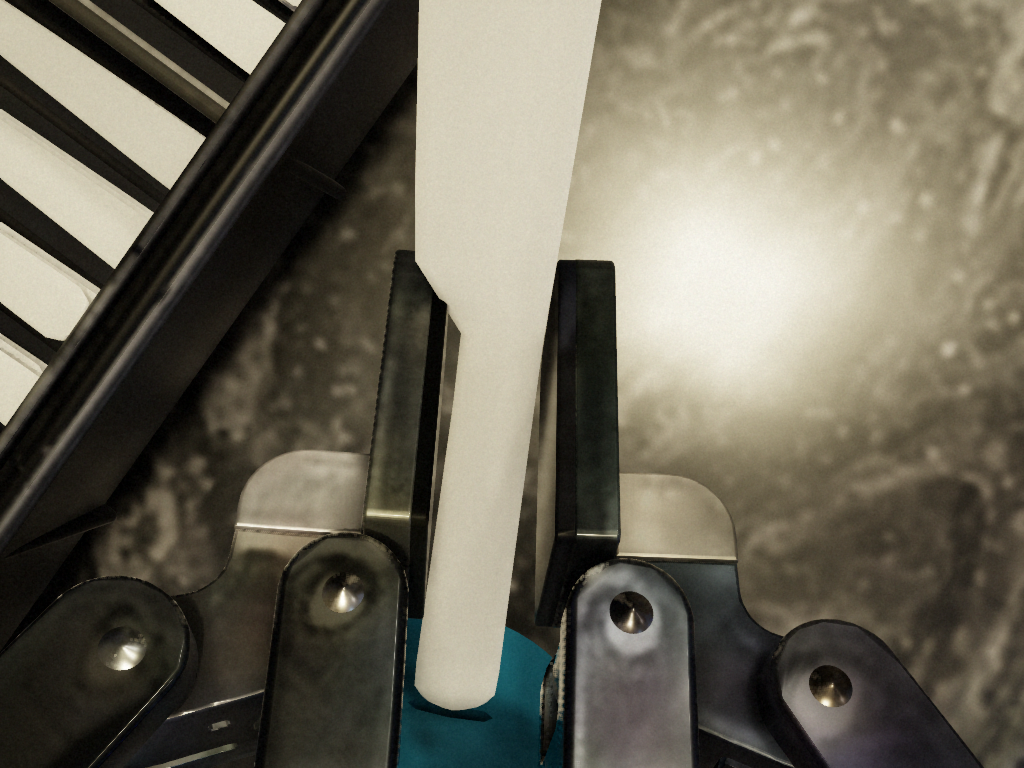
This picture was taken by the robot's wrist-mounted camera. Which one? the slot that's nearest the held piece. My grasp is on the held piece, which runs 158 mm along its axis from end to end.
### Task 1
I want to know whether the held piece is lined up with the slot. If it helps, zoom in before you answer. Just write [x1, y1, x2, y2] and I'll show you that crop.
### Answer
[290, 468, 590, 768]
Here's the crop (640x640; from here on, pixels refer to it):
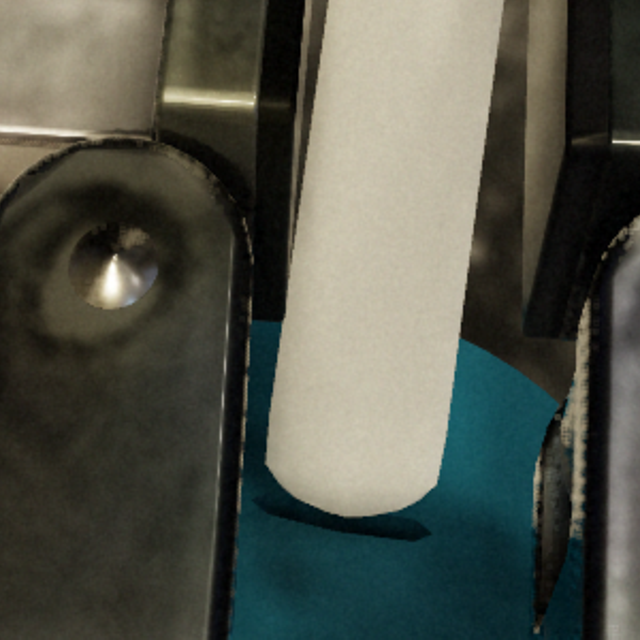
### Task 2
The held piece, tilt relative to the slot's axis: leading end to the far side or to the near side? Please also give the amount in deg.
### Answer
14 degrees to the far side
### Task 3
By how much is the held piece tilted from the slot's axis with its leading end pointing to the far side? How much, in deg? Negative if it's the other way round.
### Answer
14
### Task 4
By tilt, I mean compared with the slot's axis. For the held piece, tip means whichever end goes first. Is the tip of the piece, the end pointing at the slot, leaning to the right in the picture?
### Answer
Yes
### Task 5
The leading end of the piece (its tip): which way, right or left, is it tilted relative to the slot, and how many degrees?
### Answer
Right, 5°
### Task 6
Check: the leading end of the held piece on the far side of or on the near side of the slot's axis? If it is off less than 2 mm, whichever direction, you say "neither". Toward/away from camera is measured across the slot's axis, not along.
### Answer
neither
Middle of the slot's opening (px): (341, 519)
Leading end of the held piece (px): (348, 508)
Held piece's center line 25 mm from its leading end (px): (366, 313)
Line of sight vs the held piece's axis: 30 degrees
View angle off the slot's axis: 44 degrees
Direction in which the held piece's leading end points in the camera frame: [-0.08, 0.72, 0.69]
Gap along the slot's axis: 1.0 mm
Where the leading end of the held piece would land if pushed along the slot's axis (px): (345, 517)
